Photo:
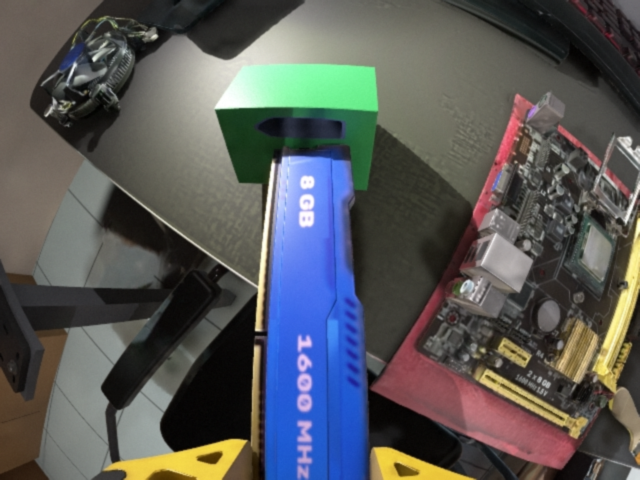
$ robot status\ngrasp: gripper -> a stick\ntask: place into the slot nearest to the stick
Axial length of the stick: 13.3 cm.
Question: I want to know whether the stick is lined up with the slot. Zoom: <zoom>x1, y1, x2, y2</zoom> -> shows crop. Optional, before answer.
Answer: <zoom>100, 100, 470, 470</zoom>
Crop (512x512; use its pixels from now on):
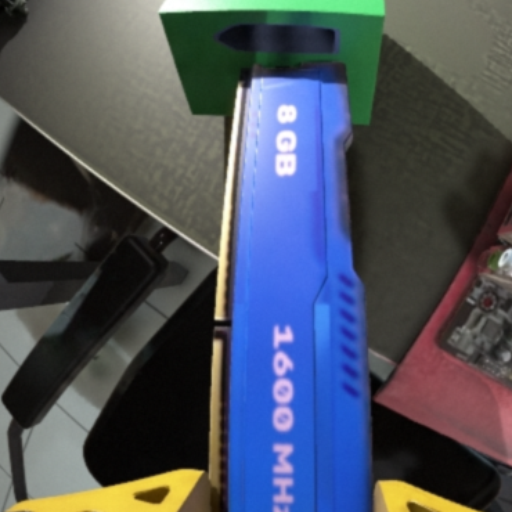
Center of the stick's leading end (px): (292, 67)
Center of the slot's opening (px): (274, 38)
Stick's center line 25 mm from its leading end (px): (290, 128)
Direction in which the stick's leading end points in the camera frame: [-0.01, -0.87, 0.49]
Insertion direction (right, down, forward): [0.11, -0.85, 0.52]
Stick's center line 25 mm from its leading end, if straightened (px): (280, 126)
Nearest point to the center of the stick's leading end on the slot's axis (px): (272, 45)
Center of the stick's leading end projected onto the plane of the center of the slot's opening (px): (293, 59)
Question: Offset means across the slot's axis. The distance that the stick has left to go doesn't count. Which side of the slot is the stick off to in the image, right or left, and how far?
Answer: Right, 7.3 mm
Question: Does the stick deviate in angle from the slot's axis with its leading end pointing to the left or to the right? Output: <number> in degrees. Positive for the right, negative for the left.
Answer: -6.8
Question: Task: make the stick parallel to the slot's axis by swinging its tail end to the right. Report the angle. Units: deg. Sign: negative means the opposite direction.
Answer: -6.8
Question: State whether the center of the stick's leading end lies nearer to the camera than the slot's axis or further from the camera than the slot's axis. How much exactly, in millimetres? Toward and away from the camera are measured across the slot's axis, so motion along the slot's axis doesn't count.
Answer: 6.9 mm further
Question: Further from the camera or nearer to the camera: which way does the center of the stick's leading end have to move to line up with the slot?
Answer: Nearer
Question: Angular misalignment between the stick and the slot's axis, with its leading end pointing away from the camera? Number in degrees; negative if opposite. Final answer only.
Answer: -0.4
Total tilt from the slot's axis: 6.9 degrees
